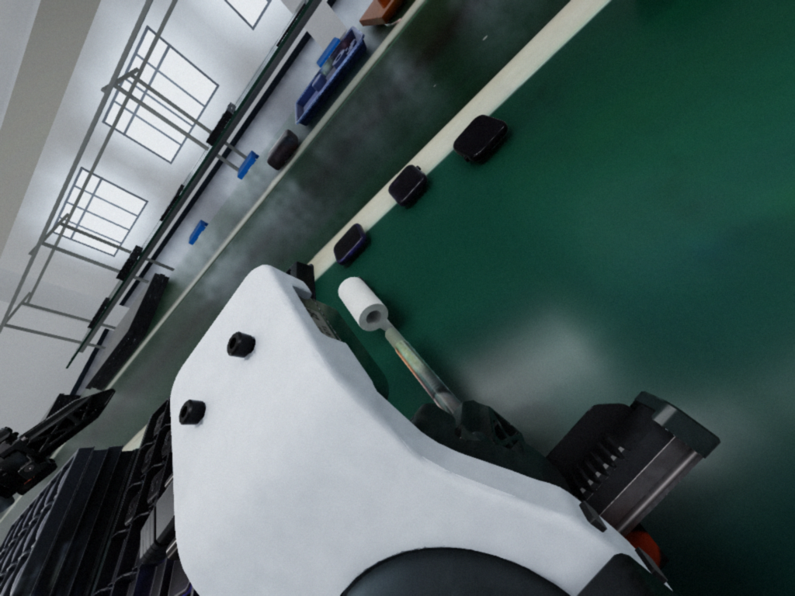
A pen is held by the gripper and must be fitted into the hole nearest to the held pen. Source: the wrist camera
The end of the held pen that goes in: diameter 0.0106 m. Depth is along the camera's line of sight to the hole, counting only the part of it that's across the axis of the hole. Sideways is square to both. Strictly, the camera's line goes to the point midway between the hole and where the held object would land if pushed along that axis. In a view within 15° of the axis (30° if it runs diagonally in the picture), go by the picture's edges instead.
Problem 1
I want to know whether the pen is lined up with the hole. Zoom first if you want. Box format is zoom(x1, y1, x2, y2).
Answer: zoom(330, 280, 430, 380)
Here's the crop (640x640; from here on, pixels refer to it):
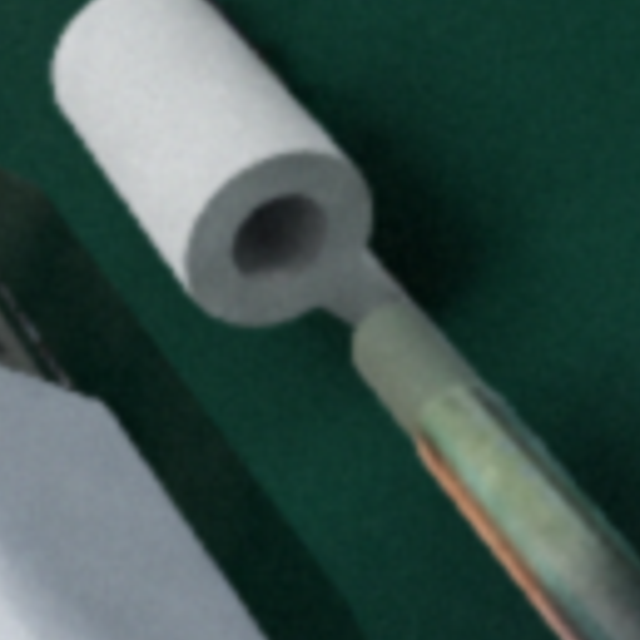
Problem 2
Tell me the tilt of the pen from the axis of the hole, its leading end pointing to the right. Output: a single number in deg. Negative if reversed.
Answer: 0
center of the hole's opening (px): (280, 240)
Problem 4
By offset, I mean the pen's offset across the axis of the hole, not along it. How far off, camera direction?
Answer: 4.0 mm too far from the camera.
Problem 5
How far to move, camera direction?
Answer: 4.0 mm toward the camera.
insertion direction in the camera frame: [-0.47, -0.47, 0.75]
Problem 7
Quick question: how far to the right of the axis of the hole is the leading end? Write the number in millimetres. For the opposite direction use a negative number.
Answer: 2.6
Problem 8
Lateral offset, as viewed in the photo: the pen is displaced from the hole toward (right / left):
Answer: Right
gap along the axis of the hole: 19.7 mm
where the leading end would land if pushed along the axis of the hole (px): (313, 245)
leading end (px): (385, 335)
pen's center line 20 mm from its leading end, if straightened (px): (469, 439)
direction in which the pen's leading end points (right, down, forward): [-0.47, -0.47, 0.75]
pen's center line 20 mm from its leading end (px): (470, 438)
